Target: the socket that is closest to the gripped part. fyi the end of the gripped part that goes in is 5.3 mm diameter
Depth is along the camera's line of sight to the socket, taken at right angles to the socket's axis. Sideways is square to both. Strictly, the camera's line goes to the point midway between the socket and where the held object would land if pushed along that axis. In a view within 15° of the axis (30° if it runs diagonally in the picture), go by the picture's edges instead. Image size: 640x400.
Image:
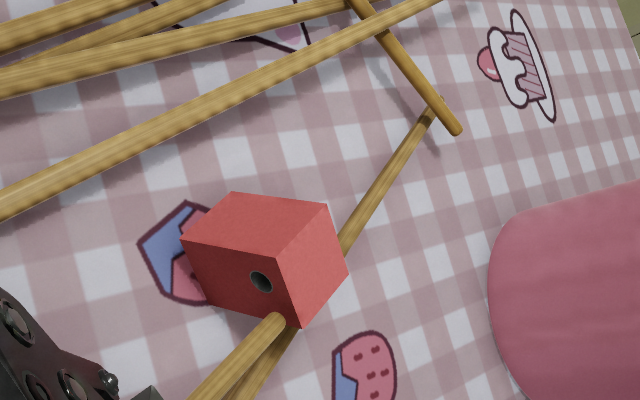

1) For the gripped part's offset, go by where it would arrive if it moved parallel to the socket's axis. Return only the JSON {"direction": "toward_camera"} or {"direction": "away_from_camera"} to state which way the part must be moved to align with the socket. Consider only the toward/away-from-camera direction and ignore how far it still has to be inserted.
{"direction": "toward_camera"}

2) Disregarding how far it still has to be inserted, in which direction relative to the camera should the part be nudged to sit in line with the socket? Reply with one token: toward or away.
toward

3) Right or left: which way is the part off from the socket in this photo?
It's off to the right.

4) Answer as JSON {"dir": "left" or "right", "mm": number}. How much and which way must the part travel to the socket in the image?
{"dir": "left", "mm": 9.3}

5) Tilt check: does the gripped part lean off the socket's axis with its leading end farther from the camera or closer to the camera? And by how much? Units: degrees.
Farther, 11°

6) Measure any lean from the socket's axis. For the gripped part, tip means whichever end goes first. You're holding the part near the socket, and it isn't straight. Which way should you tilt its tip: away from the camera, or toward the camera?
toward

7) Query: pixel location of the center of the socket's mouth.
(261, 281)

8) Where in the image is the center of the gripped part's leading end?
(278, 318)

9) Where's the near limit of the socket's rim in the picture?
(265, 276)

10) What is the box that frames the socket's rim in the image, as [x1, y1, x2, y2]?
[250, 271, 271, 292]

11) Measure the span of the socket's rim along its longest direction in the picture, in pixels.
26 px

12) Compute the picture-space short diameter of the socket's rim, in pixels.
13 px

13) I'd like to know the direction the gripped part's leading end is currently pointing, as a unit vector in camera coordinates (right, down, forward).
[0.48, -0.43, 0.77]

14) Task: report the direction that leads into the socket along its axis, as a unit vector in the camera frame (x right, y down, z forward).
[0.54, -0.56, 0.63]

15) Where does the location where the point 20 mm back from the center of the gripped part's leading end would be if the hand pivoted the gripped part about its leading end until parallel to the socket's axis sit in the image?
(229, 376)

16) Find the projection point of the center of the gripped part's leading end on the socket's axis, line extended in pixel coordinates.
(255, 287)

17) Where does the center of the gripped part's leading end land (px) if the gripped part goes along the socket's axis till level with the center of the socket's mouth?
(284, 312)
